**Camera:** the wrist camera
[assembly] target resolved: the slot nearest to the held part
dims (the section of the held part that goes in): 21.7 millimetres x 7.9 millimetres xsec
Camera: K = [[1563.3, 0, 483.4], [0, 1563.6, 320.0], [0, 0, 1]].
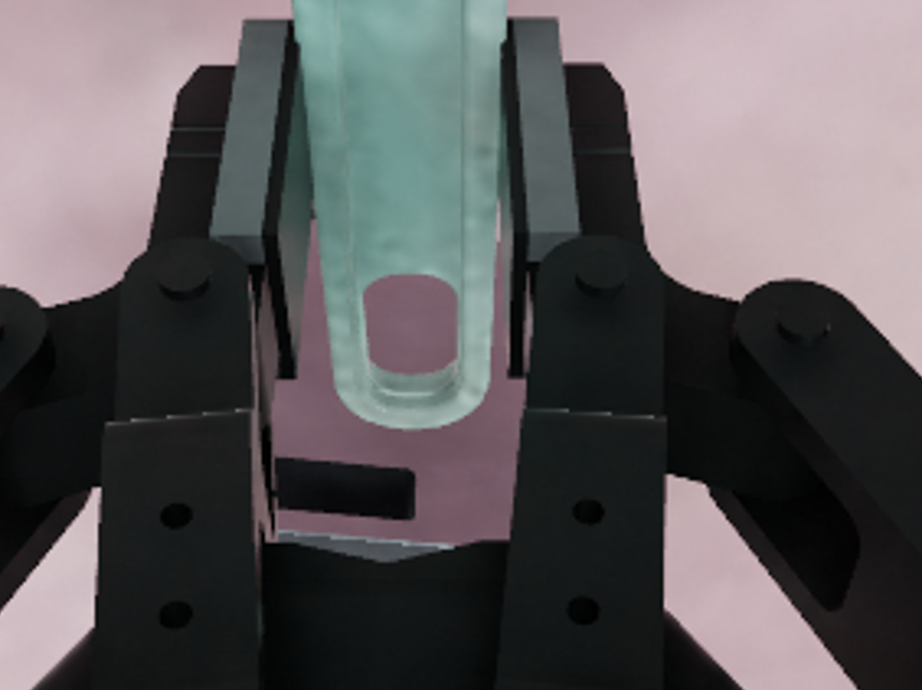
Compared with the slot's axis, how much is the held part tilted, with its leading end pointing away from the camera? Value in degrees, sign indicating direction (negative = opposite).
+9
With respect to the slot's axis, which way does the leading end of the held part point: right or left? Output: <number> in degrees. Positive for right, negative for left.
+8
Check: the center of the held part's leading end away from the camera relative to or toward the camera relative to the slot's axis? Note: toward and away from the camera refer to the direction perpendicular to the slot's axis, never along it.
toward
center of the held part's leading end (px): (413, 411)
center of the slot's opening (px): (335, 487)
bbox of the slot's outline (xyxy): [250, 454, 415, 521]
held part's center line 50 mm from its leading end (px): (405, 139)
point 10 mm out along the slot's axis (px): (341, 440)
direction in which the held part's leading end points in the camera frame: [-0.01, 0.69, 0.72]
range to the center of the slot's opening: 25.0 cm
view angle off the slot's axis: 47 degrees
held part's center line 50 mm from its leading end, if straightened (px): (464, 106)
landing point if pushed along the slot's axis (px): (391, 545)
